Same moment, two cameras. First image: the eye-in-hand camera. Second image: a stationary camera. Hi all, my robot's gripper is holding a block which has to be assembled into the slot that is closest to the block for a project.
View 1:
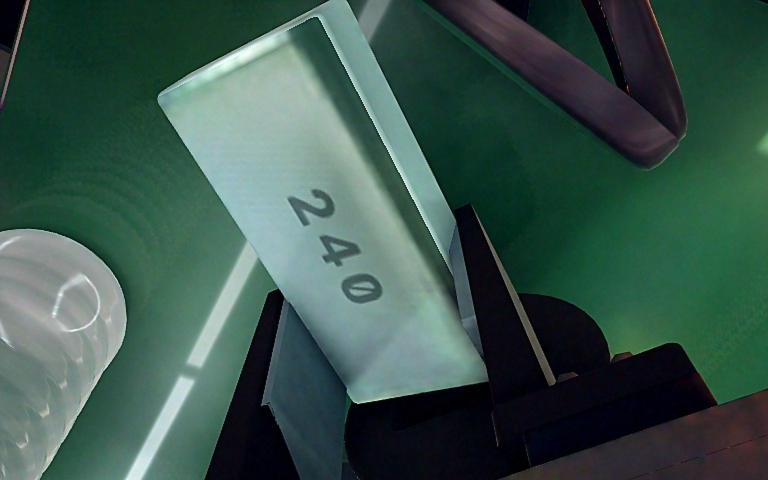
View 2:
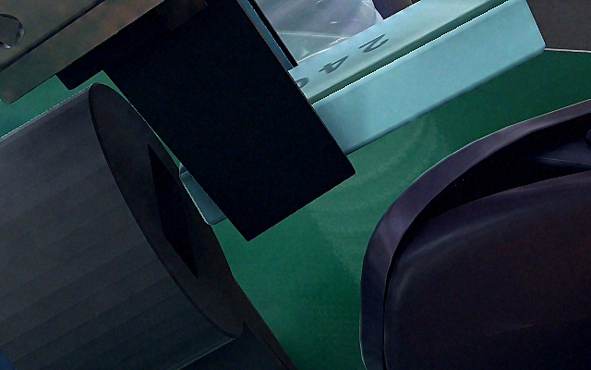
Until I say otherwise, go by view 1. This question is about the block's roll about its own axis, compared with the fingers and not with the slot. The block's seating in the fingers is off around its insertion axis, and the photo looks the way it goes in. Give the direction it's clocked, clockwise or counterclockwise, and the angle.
clockwise, 15°
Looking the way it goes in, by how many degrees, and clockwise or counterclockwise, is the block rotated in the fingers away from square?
It's rotated 15° clockwise away from square.
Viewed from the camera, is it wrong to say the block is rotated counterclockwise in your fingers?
Yes
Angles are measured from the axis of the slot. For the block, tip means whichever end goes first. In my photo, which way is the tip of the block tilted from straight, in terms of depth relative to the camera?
Toward the camera
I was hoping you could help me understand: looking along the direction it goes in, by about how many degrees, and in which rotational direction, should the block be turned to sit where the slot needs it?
16° counterclockwise
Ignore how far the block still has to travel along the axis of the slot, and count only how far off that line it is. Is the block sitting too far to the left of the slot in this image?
Yes
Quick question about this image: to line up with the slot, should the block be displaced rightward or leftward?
It should be displaced rightward.
